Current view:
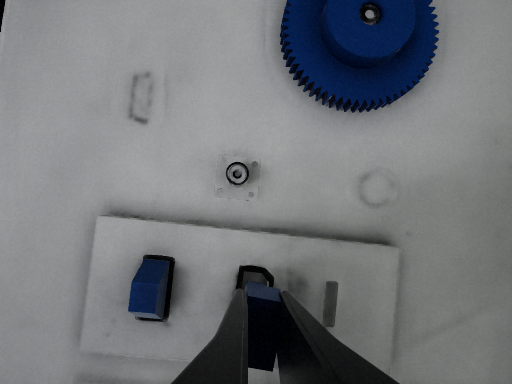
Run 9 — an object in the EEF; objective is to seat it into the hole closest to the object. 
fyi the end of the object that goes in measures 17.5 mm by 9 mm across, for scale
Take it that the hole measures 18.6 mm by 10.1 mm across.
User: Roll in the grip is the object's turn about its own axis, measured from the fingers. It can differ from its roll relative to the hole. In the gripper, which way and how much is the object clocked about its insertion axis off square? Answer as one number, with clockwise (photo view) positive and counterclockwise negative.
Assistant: 8°
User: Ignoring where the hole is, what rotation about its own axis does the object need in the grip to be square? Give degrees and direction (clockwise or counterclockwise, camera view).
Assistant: 8° counterclockwise
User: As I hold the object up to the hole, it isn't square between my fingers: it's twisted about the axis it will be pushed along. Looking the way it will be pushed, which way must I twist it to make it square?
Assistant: Counterclockwise
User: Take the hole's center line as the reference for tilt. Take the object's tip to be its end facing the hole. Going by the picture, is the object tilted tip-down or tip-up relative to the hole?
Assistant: tip-up
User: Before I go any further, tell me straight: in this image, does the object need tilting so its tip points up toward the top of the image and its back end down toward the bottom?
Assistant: No
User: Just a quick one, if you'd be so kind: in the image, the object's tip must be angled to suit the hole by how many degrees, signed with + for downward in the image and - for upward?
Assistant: +4°
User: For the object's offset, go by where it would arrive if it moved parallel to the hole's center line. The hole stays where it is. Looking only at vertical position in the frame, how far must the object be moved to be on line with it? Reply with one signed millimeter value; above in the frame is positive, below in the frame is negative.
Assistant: +2 mm
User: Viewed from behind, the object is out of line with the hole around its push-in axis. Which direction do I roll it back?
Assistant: Counterclockwise
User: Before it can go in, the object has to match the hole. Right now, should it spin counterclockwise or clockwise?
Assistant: counterclockwise
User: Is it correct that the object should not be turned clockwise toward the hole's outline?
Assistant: Yes
